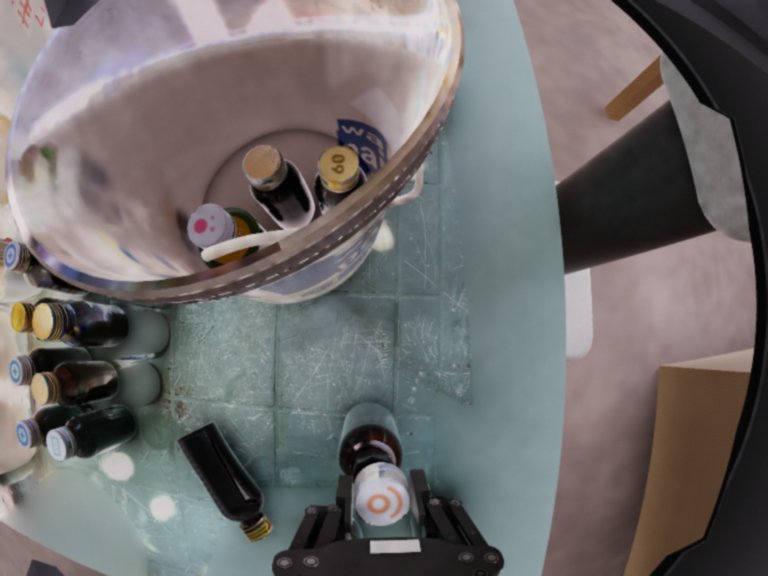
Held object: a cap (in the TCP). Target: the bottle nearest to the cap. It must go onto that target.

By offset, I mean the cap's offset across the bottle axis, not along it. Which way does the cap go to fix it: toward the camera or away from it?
Toward the camera, 2 mm.

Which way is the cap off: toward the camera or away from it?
Away from the camera, 2 mm.

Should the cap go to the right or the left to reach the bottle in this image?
The left

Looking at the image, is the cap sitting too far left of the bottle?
No

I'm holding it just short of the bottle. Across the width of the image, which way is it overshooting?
To the right.
